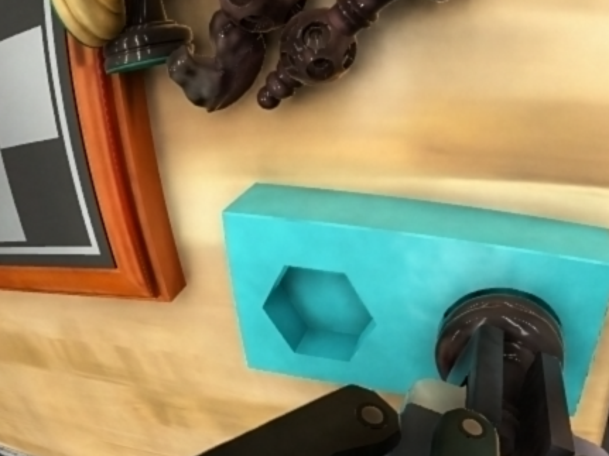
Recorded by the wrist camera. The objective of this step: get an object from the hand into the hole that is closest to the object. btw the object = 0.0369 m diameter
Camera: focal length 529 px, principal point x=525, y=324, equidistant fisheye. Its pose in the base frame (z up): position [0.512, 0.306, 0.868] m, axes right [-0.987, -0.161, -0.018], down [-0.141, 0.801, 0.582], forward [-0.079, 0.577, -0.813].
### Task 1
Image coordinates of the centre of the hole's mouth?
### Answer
x=501, y=342
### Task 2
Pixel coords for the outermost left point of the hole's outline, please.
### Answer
x=436, y=336
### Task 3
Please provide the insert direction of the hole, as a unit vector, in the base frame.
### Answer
[0.00, 0.00, -1.00]
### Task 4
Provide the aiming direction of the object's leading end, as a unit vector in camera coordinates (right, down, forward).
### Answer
[0.03, -0.63, 0.78]
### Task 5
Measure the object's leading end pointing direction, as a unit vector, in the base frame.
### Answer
[0.00, -0.06, -1.00]
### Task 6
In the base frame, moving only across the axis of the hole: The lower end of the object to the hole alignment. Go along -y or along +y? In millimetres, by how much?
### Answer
+y, 5.1 mm
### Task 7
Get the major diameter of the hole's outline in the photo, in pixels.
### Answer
128 px
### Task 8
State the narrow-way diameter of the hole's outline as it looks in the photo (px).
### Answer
102 px
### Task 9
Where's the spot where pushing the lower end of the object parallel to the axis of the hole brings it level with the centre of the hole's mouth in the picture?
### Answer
x=502, y=329
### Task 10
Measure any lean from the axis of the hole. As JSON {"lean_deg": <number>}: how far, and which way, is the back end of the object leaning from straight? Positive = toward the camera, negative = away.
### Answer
{"lean_deg": -3}
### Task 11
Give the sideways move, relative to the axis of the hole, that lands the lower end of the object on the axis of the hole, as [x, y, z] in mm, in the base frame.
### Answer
[-0.3, 5.1, 0.0]
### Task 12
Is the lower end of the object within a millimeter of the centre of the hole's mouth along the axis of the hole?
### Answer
no
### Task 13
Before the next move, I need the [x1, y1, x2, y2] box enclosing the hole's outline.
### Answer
[437, 287, 565, 390]
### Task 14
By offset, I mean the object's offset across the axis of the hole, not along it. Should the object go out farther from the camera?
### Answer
Yes
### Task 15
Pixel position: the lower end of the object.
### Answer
x=501, y=342
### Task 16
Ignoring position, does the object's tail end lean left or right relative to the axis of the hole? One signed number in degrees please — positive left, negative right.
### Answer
0
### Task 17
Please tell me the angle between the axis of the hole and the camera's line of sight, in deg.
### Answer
38 deg
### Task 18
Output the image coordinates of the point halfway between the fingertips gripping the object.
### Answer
x=501, y=368
